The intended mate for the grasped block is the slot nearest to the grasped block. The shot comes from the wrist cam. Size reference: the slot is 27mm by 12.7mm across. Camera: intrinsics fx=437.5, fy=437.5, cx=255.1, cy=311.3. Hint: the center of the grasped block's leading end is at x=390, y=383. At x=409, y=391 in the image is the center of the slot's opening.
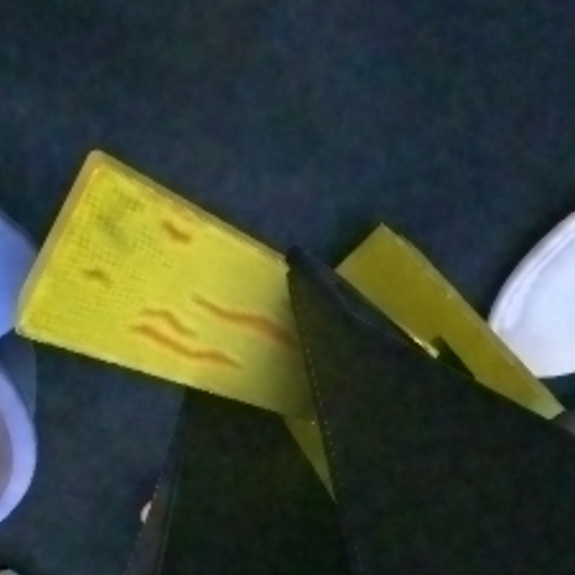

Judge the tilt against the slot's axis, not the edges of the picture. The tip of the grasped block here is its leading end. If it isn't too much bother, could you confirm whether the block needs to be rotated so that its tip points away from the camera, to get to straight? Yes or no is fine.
Yes

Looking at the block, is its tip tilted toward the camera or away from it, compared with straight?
toward

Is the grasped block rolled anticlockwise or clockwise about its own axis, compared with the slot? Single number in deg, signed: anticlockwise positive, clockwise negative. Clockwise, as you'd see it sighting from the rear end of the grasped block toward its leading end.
14

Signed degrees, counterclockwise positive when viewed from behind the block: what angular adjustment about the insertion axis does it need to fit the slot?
-14

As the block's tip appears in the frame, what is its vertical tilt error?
Tip tilted down

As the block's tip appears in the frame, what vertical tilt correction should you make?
Tip tilted up

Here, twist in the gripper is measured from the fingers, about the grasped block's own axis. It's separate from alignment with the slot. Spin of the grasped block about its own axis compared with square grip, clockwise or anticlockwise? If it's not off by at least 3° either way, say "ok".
Anticlockwise

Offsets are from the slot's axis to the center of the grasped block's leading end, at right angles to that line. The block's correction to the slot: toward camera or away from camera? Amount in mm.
Toward camera, 2 mm.

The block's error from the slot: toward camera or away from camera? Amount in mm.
Away from camera, 2 mm.

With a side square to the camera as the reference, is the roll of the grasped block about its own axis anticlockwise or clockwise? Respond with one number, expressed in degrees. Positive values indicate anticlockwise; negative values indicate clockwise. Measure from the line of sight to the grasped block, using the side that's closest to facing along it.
-17
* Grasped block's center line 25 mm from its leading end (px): x=315, y=351
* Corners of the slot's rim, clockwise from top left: x=353, y=402, x=439, y=334, x=476, y=378, x=380, y=447
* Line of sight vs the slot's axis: 25°
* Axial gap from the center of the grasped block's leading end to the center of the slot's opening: 5 mm
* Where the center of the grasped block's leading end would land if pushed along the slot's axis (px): x=400, y=386
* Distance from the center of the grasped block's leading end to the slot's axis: 2 mm
